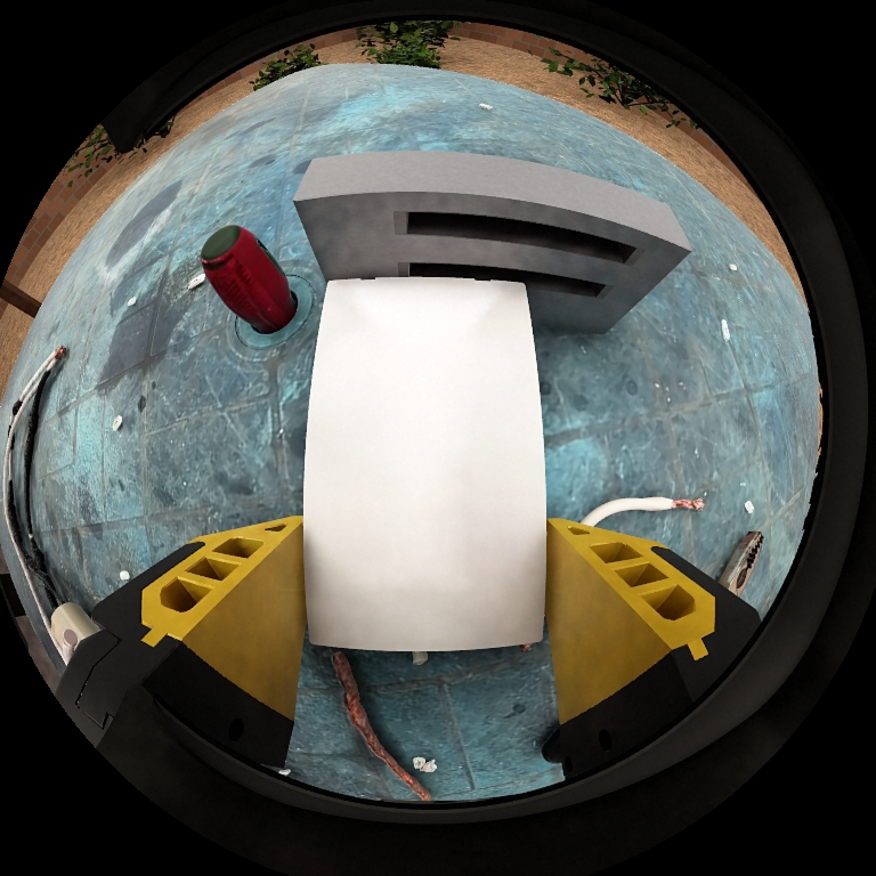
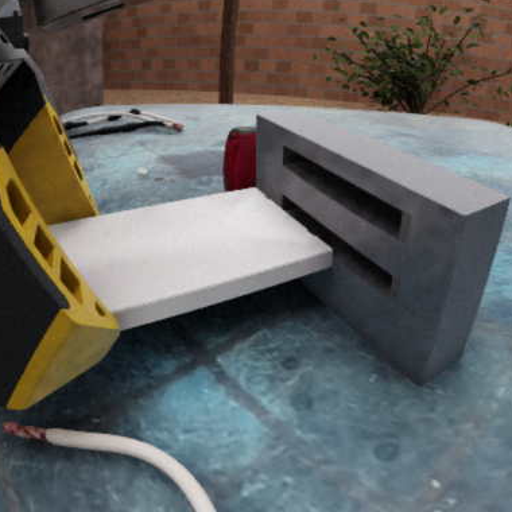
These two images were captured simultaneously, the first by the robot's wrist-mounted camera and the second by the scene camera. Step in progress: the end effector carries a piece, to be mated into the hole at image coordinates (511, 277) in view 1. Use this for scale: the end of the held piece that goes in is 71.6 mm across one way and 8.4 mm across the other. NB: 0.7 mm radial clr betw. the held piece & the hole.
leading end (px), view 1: [425, 282]
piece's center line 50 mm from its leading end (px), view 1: [424, 413]
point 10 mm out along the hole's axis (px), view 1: [514, 299]
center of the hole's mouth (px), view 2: [326, 239]
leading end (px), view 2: [288, 220]
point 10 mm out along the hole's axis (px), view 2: [304, 245]
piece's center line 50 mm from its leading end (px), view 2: [182, 245]
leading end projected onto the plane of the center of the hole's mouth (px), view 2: [288, 220]
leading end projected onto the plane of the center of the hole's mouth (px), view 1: [425, 282]
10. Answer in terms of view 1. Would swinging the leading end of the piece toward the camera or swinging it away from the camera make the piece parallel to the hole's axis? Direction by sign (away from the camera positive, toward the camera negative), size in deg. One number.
-1
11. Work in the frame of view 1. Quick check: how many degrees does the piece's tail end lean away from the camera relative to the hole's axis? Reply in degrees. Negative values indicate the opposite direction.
-1
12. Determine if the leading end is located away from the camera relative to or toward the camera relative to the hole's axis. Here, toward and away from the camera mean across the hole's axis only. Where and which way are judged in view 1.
away
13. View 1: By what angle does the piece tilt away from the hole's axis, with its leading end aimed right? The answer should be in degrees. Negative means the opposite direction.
-1
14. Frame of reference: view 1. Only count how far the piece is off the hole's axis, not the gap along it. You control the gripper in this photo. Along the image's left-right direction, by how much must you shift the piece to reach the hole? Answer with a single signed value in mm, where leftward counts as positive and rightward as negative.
-31 mm
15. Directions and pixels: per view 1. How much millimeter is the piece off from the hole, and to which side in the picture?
31 mm to the left
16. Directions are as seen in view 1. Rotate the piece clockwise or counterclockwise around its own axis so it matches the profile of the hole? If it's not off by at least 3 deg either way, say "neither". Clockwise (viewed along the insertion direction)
neither
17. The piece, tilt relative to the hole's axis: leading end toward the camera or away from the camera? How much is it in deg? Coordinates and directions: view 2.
away, 2 deg
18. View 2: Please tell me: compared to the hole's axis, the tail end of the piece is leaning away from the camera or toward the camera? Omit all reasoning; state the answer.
toward
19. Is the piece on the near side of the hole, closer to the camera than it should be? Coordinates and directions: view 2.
No
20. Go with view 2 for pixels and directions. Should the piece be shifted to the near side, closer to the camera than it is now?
Yes
